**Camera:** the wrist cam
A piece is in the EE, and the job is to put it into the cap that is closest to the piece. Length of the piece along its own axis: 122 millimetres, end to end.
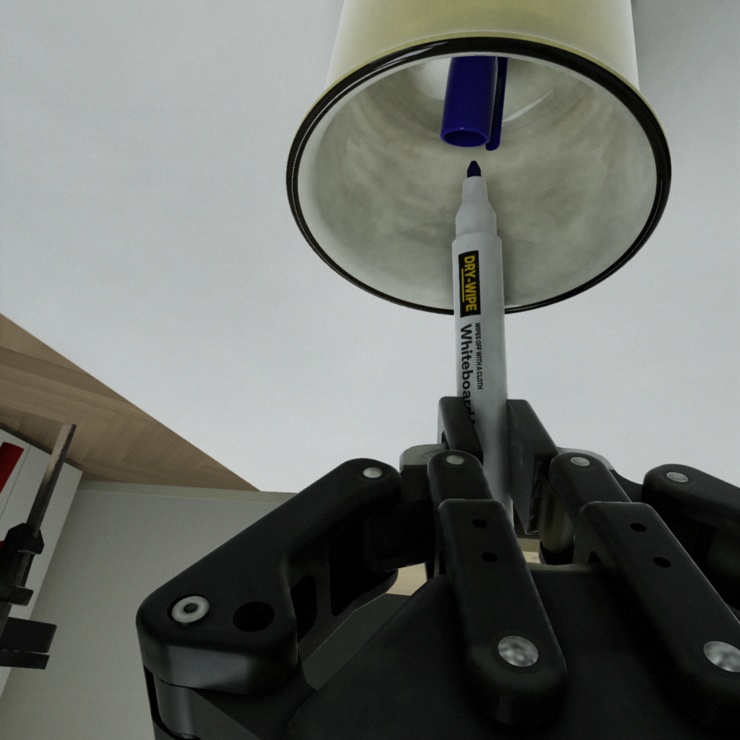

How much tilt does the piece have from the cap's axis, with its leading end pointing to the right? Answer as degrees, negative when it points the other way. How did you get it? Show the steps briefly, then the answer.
Leading end at [473, 161]
50 mm back along its center line: [479, 309]
If it were straight, that would be at [455, 315]
The difference has a component of 21.9 px to the right
At about 3.22 px/mm, that's 21.9 / 3.22 = 6.8 mm
Its tail end leans asin(6.8 / 50) = 8° that way, so its leading end points to the left
So: -8
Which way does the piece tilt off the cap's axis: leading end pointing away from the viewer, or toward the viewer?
away
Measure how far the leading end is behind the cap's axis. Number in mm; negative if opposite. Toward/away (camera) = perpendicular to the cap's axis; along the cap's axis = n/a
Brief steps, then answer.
Leading end at [473, 161], cap at [464, 138]
Gap along the axis ≈ 5.3 mm
Pushed straight in, it lands at [475, 144]
Its miss has a component of 5.4 px away from the viewer
Scale that way ≈ 1.18 px/mm
Offset = 5.4 / 1.18 = 4.6 mm
So: 4.6
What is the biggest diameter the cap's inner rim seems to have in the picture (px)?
42 px
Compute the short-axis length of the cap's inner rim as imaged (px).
16 px
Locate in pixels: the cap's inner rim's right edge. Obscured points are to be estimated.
[486, 140]
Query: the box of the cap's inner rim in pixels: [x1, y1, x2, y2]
[443, 130, 485, 146]
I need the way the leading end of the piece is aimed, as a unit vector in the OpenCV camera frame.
[0.01, -0.98, 0.22]
